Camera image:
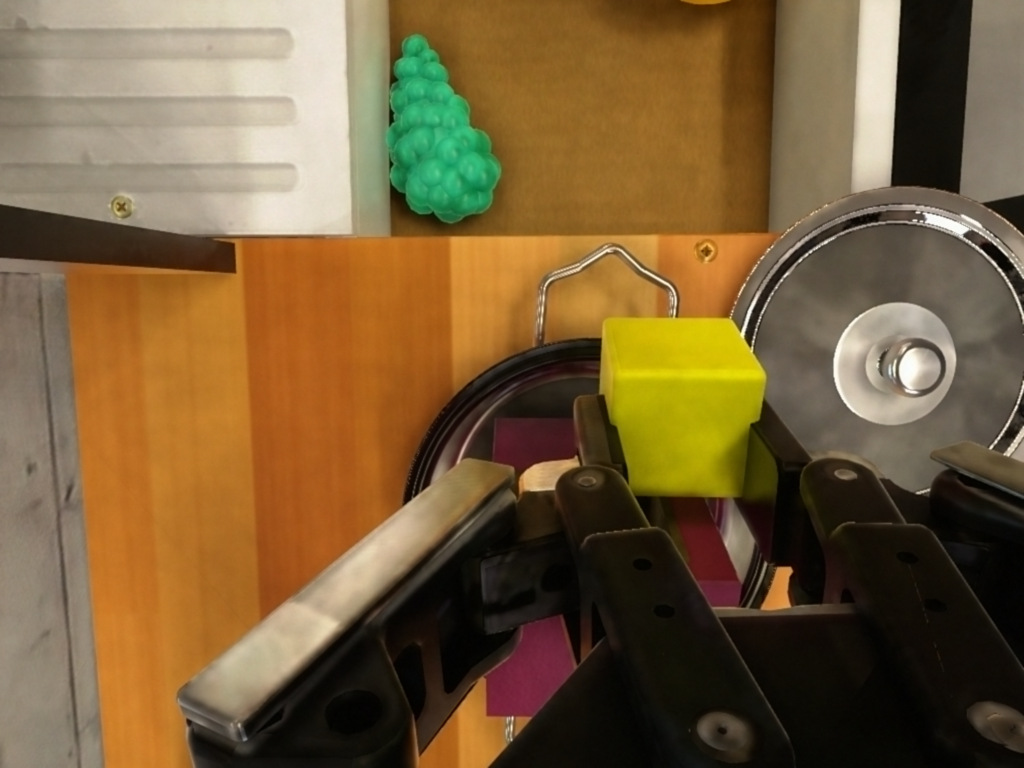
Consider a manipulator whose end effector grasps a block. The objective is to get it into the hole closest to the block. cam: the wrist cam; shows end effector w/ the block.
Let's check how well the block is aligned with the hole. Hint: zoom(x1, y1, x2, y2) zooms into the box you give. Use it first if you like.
zoom(440, 268, 940, 768)
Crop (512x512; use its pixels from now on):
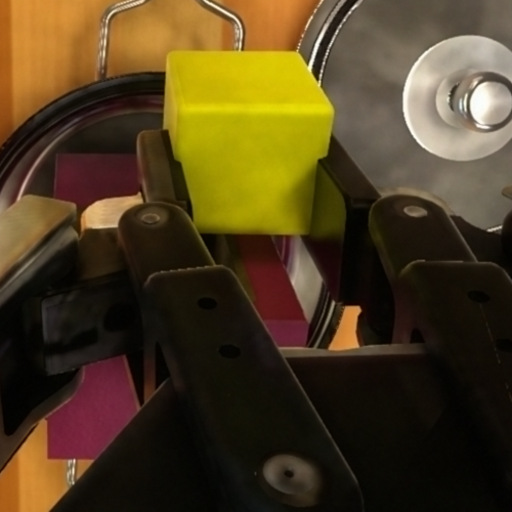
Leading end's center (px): (232, 198)
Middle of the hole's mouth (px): (155, 250)
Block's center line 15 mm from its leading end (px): (238, 137)
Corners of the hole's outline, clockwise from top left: (81, 211), (217, 212), (244, 297), (82, 295)
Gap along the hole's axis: 9 mm
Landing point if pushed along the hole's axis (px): (228, 233)
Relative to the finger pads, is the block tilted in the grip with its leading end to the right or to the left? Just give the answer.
Left
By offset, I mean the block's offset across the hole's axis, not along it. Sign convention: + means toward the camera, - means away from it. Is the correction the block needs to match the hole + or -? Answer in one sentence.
The correction is +.
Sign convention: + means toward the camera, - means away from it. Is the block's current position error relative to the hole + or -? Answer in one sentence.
The error is -.
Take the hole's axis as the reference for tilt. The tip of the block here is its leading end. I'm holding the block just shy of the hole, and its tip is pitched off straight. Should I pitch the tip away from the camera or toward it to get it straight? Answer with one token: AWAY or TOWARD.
TOWARD
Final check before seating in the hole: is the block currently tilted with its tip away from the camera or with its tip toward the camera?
It is tilted with its tip 3° away from the camera.
